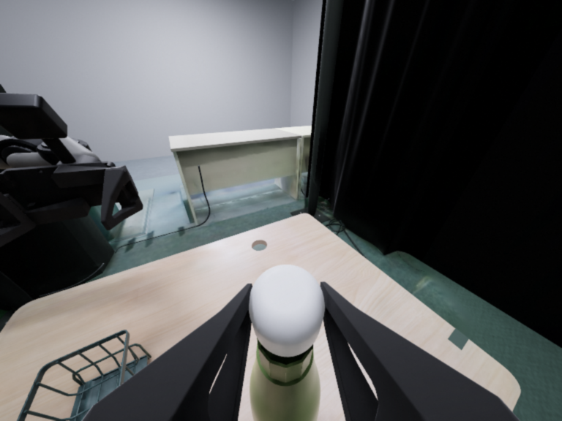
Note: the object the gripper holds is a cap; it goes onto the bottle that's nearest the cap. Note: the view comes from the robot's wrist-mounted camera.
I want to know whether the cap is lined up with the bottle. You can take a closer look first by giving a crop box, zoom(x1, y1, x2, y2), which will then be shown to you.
zoom(210, 260, 360, 410)
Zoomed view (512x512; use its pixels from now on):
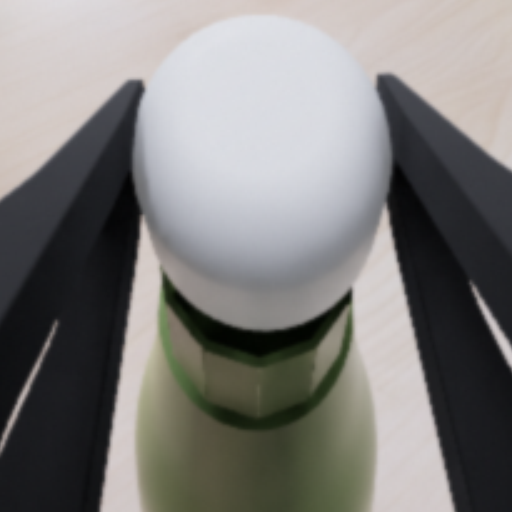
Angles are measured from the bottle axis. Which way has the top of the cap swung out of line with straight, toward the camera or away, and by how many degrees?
Toward the camera, 6.3°
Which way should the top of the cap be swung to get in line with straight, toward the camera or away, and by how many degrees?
Away from the camera, 6.3°
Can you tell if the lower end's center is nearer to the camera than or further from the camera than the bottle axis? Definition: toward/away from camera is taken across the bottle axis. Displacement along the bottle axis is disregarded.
Further
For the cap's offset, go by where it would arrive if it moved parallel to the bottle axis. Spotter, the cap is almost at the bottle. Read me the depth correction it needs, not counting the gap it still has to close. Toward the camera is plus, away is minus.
+5 mm
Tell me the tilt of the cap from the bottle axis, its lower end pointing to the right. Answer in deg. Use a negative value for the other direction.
0.4
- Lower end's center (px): (261, 185)
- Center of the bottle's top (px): (256, 239)
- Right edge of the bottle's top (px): (357, 245)
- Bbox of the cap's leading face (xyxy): [145, 77, 378, 330]
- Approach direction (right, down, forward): [0.00, 0.85, 0.53]
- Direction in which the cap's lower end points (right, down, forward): [0.01, 0.79, 0.62]
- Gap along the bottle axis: 9 mm
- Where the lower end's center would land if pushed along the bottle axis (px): (260, 209)
